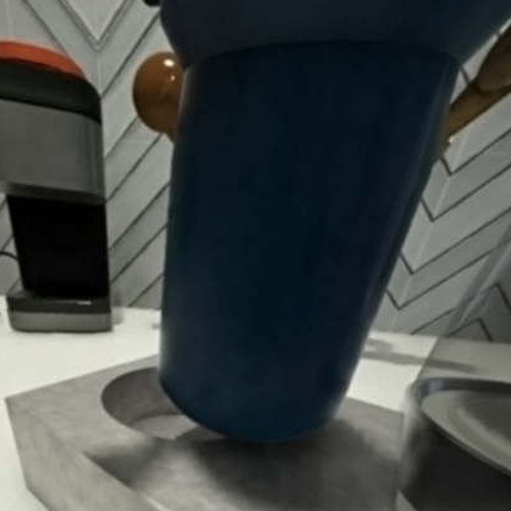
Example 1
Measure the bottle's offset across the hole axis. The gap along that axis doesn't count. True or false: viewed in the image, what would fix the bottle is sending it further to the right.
False
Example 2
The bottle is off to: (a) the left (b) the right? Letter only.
b
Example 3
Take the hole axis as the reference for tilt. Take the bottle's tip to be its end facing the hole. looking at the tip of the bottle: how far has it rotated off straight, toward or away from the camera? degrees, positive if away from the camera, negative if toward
+15.0°
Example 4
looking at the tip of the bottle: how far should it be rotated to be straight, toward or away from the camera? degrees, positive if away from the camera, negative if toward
-15.0°
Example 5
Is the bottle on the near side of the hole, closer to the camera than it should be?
Yes
